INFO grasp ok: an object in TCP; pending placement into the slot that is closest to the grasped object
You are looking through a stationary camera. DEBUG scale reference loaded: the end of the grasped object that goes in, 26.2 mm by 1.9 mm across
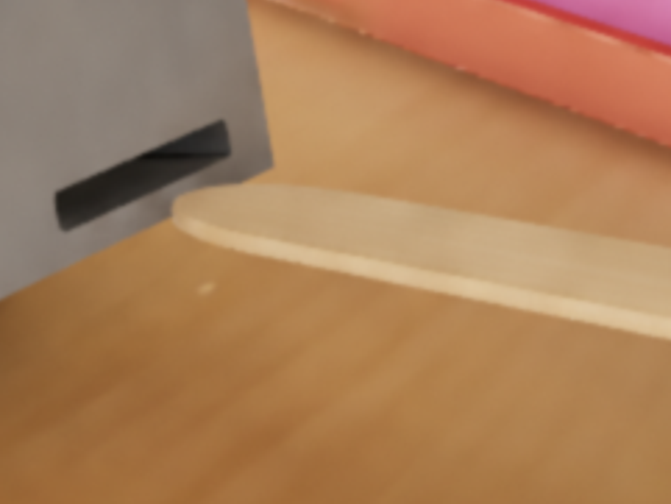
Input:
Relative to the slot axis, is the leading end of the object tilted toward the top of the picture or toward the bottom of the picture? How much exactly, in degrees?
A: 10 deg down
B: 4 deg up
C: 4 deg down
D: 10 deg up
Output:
D

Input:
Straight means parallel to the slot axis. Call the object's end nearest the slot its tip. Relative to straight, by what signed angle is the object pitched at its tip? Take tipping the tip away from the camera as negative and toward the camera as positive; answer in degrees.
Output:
+11°

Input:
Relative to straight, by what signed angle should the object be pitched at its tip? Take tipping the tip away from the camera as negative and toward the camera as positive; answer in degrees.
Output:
-11°

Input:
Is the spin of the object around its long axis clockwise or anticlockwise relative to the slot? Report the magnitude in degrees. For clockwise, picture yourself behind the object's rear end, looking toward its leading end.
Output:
9 deg clockwise

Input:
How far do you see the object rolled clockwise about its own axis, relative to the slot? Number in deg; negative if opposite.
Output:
9

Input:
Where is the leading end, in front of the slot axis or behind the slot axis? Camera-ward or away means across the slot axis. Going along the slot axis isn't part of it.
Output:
behind

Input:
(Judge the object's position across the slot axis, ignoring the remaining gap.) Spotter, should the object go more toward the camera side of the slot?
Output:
Yes
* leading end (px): (188, 198)
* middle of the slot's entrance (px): (147, 173)
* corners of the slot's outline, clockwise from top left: (52, 192), (225, 117), (232, 155), (60, 234)
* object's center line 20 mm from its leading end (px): (381, 235)
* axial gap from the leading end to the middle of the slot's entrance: 3.0 mm
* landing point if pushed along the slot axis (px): (163, 198)
